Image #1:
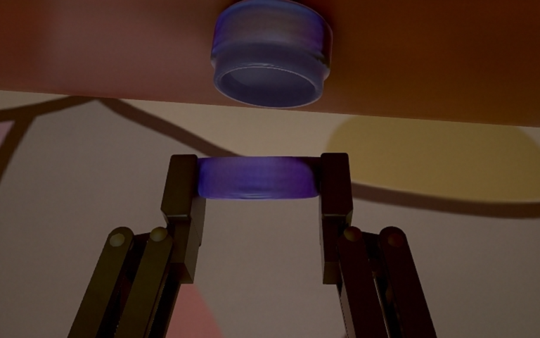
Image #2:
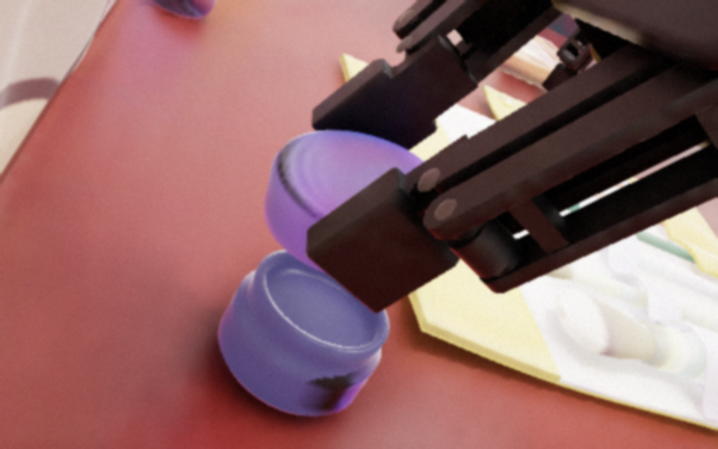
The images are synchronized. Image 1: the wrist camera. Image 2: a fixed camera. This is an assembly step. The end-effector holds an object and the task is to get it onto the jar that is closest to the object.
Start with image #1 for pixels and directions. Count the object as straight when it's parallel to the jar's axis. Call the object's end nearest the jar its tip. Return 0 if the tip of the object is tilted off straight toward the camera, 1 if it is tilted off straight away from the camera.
0
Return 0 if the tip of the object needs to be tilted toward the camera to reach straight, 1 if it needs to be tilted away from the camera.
1
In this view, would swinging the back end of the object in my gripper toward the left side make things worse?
No
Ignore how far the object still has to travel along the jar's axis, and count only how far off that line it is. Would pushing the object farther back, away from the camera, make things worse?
Yes
